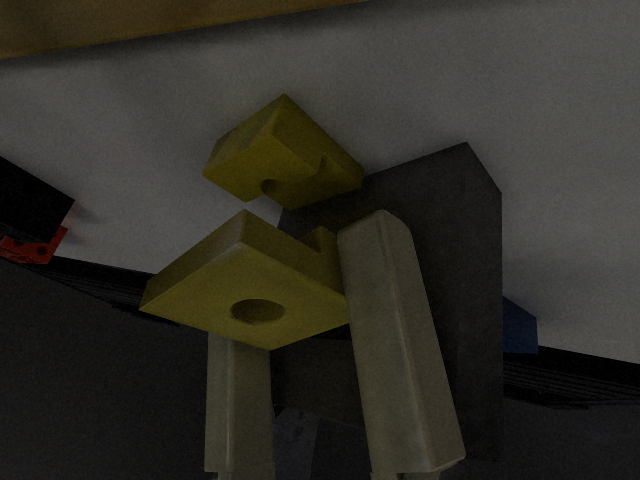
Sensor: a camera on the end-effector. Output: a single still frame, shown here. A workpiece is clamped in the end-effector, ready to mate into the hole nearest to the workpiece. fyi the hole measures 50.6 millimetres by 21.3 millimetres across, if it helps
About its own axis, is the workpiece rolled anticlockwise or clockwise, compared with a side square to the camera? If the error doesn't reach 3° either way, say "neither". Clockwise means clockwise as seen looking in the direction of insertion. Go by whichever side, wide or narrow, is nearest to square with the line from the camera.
anticlockwise
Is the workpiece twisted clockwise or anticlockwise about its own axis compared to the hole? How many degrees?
anticlockwise, 17°
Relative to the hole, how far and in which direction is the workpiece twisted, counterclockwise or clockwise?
It's twisted 17° counterclockwise.
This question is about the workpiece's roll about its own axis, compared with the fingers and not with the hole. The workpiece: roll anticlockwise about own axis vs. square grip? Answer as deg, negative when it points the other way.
2
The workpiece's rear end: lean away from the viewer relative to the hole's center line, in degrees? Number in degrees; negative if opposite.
0
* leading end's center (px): (317,307)
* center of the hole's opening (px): (341,311)
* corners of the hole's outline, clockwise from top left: (303,288), (402,281), (395,343), (292,336)
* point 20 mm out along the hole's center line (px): (305,294)
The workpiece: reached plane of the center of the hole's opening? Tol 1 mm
no
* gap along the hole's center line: 12.5 mm
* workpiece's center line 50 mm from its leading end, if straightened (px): (193,249)
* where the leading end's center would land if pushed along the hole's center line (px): (339,317)
